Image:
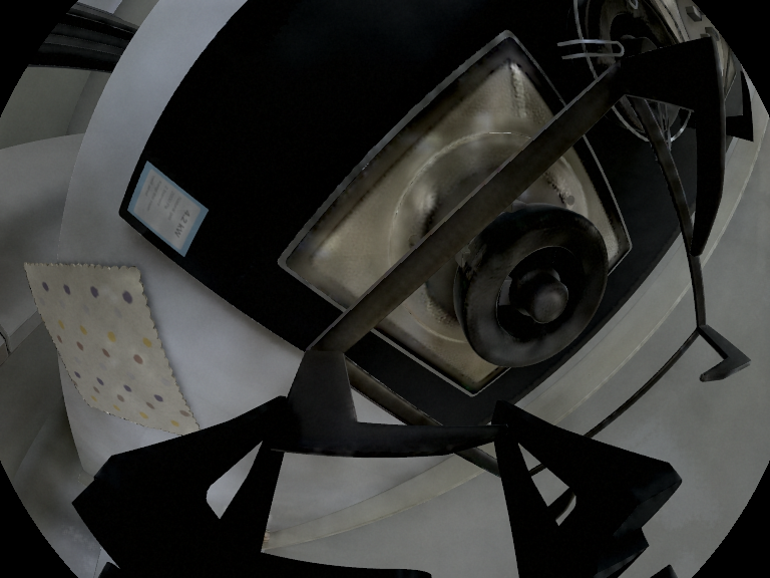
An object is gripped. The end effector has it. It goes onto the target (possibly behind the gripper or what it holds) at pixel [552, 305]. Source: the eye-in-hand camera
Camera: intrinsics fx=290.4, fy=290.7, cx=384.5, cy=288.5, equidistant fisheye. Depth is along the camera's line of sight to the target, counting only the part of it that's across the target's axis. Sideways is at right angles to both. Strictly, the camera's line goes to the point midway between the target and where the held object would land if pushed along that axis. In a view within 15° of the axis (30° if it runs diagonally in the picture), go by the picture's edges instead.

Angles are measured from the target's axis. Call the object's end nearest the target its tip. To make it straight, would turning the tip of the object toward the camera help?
Yes

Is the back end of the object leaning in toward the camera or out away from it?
toward

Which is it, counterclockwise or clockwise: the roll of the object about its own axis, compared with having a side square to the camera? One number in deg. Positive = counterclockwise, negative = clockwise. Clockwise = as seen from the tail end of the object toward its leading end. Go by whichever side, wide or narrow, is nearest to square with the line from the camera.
-8
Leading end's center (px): (585, 343)
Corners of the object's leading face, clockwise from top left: (302, 351), (619, 57), (705, 325), (515, 484)
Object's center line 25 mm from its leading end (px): (608, 368)
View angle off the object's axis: 51°
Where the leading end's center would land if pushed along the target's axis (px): (550, 306)
